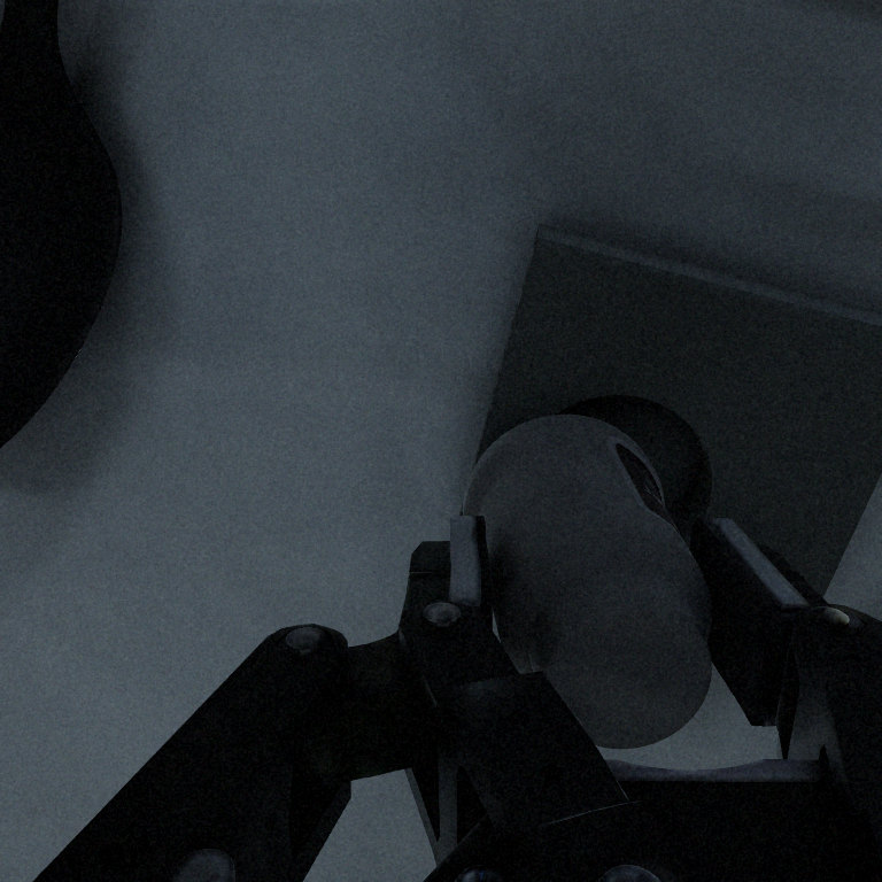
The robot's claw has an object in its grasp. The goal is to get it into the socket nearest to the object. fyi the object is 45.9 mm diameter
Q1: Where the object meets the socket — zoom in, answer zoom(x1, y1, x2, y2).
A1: zoom(300, 270, 810, 780)
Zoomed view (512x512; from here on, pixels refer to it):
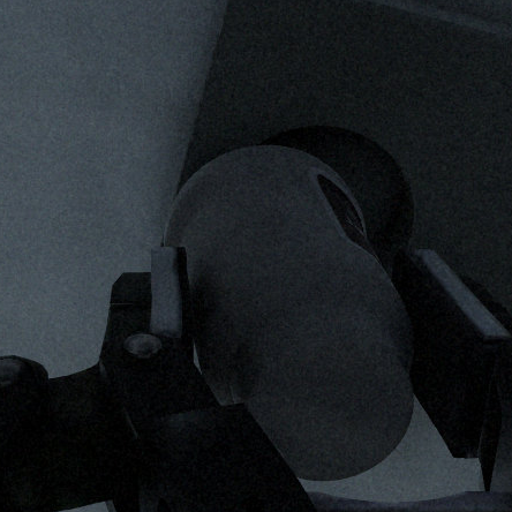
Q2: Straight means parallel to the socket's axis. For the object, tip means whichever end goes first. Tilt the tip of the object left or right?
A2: Right
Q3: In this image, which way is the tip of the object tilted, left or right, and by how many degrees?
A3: Left, 7 degrees
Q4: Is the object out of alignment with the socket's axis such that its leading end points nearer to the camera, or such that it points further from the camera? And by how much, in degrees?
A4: Further, 1°
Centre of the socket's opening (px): (314, 218)
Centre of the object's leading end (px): (261, 238)
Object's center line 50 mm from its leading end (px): (299, 344)
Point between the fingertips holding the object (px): (285, 289)
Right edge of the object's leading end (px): (359, 224)
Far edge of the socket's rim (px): (322, 303)
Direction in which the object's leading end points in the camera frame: [0.00, -0.30, 0.95]
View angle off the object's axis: 23°
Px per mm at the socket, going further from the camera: 3.8
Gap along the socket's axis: 13.0 mm
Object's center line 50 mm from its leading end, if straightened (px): (263, 354)
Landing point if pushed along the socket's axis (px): (260, 216)
